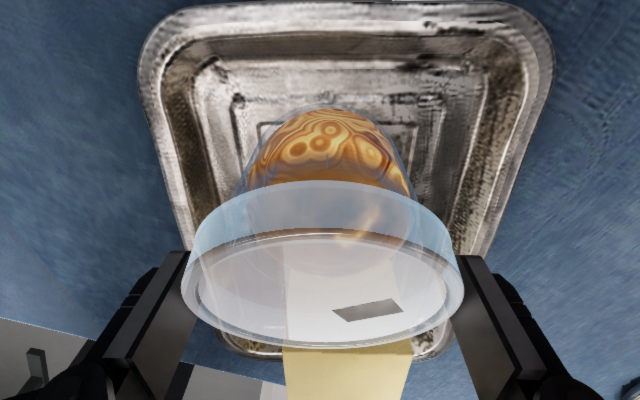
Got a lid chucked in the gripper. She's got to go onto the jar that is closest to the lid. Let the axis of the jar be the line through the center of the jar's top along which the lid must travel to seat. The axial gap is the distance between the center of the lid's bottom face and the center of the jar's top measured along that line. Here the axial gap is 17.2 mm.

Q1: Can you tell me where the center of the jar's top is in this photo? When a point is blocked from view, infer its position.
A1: [323, 251]

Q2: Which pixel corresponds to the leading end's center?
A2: [322, 267]

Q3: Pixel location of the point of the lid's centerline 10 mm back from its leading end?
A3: [321, 295]

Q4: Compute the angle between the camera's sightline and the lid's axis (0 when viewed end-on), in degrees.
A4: 61

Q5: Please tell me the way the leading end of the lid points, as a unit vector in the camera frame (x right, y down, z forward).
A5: [0.01, -0.75, 0.66]

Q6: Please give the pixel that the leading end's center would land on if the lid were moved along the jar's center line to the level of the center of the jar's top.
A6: [323, 234]

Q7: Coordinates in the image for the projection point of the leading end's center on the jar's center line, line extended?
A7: [322, 285]

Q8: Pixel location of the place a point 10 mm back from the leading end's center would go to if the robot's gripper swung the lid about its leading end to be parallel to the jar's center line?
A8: [321, 290]

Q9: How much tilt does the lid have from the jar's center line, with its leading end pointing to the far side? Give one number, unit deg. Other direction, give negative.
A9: -15

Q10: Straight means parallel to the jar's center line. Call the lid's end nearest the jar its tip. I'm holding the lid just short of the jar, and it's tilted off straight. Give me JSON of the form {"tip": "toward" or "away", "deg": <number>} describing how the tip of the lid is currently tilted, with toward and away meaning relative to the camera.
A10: {"tip": "toward", "deg": 15}

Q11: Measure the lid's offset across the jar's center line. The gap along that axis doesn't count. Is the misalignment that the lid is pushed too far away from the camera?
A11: No

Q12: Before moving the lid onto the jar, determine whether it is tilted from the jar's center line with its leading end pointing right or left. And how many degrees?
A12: 1° left

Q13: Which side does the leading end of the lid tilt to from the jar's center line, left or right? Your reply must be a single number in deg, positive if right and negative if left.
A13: -1
